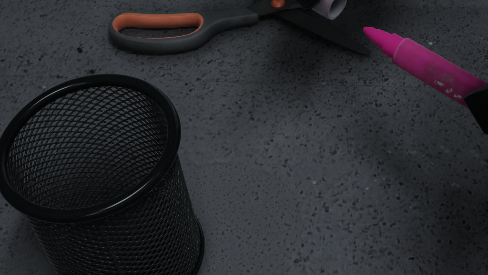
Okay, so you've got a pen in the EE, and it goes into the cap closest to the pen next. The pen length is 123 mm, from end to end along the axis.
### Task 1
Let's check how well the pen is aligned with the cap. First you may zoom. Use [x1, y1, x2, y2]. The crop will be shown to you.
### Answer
[310, 0, 410, 100]
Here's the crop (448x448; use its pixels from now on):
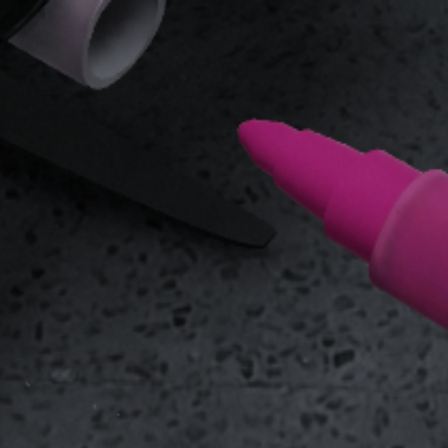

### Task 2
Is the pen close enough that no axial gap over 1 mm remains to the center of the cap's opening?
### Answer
no
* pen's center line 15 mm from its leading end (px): [341, 186]
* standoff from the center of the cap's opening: 17.9 mm
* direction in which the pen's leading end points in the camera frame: [-0.70, -0.52, 0.50]
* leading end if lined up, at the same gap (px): [239, 95]

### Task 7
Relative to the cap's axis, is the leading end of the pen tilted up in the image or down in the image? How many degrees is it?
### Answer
1° up
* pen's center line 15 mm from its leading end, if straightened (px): [341, 185]
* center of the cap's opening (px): [122, 29]

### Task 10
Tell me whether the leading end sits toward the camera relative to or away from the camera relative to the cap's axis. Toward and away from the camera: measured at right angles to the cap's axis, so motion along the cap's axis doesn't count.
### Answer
away

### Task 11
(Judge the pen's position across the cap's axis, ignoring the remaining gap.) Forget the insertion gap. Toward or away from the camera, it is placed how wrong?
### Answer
Too far away from the camera
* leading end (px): [240, 127]
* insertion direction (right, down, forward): [-0.70, -0.51, 0.51]
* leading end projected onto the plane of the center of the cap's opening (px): [125, 61]
